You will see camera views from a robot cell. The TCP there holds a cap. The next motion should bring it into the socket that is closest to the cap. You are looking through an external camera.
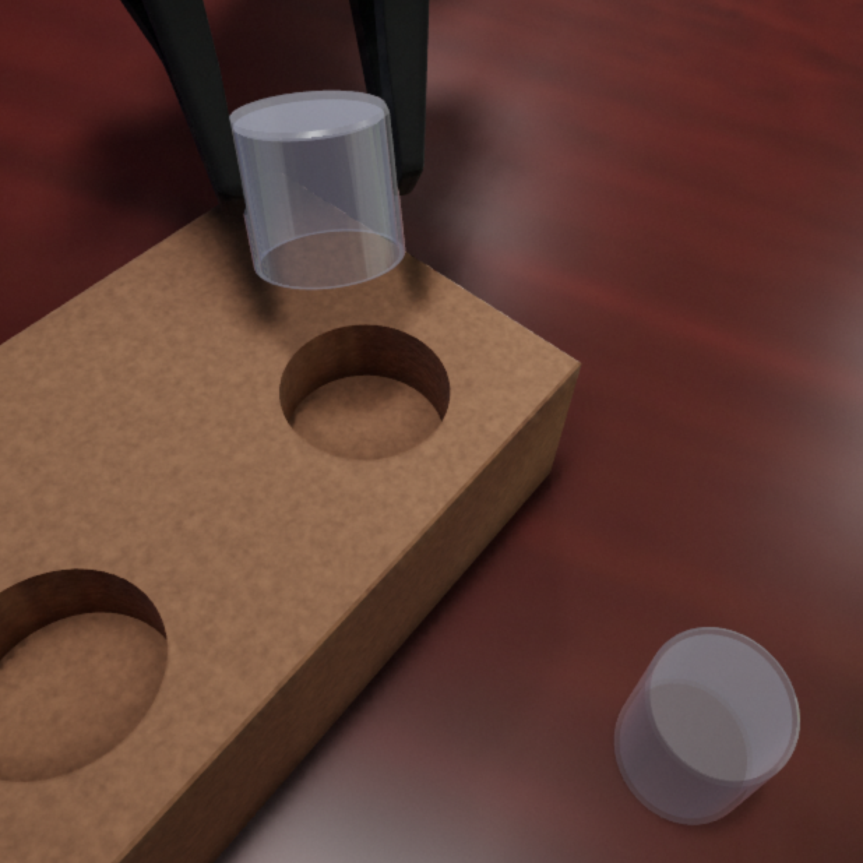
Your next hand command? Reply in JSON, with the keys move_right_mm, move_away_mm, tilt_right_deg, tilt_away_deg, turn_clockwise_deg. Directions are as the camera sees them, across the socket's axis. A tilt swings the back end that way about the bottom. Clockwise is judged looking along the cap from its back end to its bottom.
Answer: {"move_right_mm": 5.4, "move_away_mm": -17.2, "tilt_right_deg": 6, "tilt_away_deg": -22, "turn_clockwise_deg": 0}
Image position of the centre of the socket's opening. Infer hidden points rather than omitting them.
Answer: (366, 388)
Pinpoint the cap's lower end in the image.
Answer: (330, 257)
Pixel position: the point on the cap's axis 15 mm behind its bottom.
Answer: (317, 171)
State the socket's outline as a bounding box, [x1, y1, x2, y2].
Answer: [279, 324, 450, 459]
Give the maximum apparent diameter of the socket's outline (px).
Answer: 171
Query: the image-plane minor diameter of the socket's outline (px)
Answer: 135
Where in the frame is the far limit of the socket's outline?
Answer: (363, 324)
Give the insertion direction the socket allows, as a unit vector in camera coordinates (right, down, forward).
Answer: [-0.13, 0.62, 0.77]
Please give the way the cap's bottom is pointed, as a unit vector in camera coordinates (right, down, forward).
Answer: [0.03, 0.86, 0.50]
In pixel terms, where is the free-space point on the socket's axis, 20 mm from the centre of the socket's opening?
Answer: (366, 310)
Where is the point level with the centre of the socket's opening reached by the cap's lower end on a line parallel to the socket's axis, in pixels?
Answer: (332, 312)
